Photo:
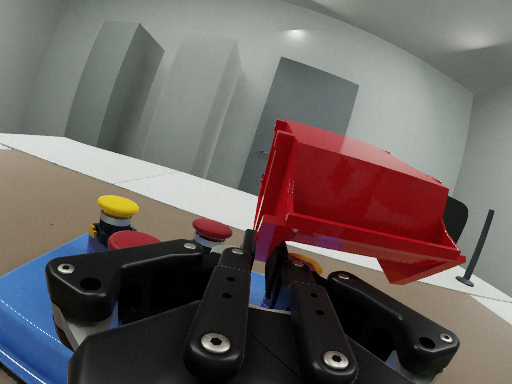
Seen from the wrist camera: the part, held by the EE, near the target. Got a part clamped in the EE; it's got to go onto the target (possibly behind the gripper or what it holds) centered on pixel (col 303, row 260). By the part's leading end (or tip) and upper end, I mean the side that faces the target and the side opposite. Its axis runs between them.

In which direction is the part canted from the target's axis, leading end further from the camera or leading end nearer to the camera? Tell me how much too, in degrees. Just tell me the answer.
further, 14°
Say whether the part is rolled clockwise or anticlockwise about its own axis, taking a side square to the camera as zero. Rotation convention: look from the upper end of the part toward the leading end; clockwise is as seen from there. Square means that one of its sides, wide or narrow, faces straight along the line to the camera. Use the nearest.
anticlockwise
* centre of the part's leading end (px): [318, 225]
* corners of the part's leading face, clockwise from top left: [260, 183], [353, 206], [402, 286], [247, 259]
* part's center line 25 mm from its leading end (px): [327, 199]
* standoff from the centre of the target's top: 33.7 mm
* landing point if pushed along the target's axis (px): [304, 259]
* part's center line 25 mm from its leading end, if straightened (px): [327, 197]
